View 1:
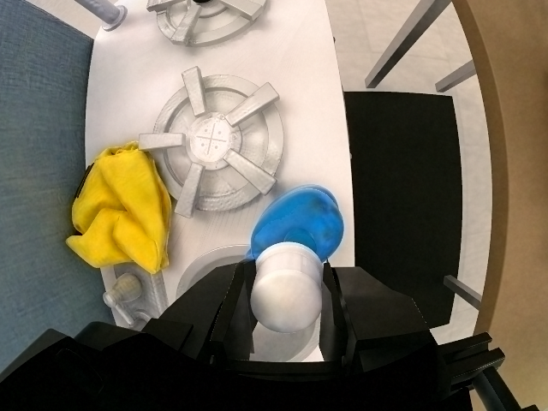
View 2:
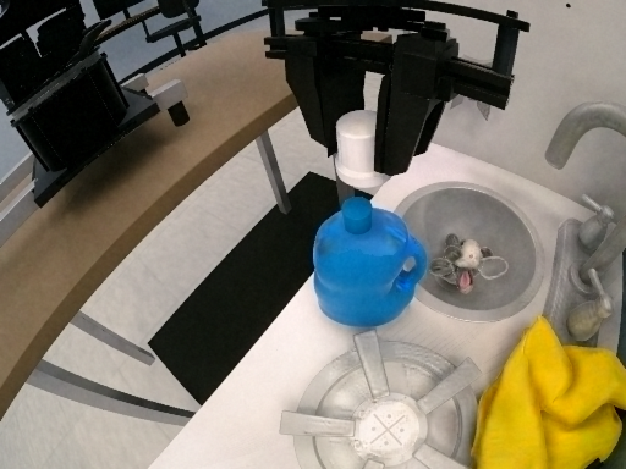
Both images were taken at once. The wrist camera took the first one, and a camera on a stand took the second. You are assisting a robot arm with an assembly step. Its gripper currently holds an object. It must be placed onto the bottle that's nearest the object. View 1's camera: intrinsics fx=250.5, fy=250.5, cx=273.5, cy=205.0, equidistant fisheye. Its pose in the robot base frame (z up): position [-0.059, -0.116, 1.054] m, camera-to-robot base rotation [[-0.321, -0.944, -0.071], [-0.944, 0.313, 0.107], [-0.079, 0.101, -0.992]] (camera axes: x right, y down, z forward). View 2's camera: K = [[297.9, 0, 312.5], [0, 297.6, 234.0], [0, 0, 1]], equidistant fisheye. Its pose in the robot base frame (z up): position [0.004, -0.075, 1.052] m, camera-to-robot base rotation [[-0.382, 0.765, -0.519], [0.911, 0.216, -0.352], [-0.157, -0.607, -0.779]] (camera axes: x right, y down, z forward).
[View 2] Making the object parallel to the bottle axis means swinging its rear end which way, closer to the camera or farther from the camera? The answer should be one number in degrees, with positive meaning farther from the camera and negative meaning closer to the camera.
+2

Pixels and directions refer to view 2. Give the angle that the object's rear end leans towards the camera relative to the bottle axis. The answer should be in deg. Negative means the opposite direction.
+2

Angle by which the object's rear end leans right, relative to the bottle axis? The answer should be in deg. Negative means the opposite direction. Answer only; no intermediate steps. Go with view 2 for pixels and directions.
-1

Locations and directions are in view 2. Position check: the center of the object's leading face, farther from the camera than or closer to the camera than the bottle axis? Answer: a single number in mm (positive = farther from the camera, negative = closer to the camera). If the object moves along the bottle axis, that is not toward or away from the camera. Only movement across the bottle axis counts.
-1

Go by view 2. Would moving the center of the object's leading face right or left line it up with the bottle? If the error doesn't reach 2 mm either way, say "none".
Left
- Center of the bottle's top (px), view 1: (299, 249)
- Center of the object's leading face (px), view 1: (288, 275)
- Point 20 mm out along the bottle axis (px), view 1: (300, 264)
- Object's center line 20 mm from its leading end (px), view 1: (286, 299)
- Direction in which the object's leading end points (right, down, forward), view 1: [0.08, -0.06, 0.99]
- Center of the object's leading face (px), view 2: (365, 167)
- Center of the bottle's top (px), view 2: (356, 207)
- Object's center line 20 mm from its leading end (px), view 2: (362, 129)
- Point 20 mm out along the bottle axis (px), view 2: (354, 176)
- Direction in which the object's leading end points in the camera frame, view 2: [0.18, 0.58, 0.79]
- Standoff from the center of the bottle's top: 26 mm
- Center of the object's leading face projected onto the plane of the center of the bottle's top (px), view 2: (367, 207)
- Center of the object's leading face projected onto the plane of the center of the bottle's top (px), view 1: (289, 255)
